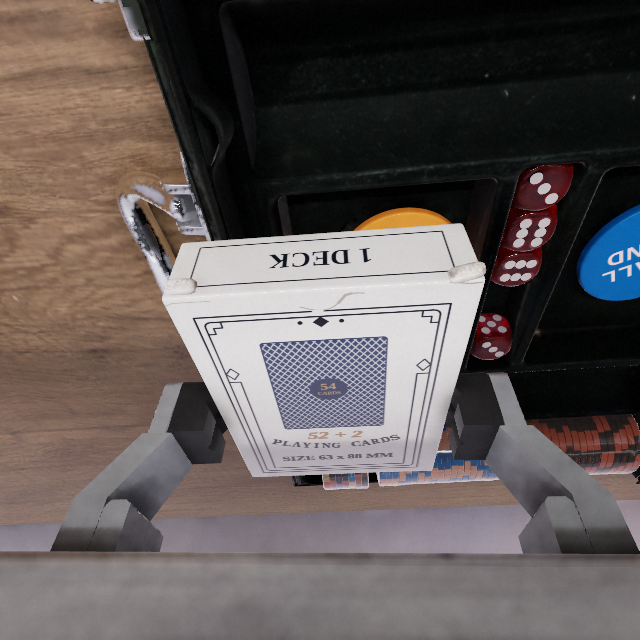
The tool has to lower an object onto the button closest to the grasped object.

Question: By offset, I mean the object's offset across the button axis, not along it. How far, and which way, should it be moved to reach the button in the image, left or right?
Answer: 27.5 mm right
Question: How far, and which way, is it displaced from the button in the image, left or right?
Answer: 27.5 mm left
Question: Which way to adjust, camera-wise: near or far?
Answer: Far.
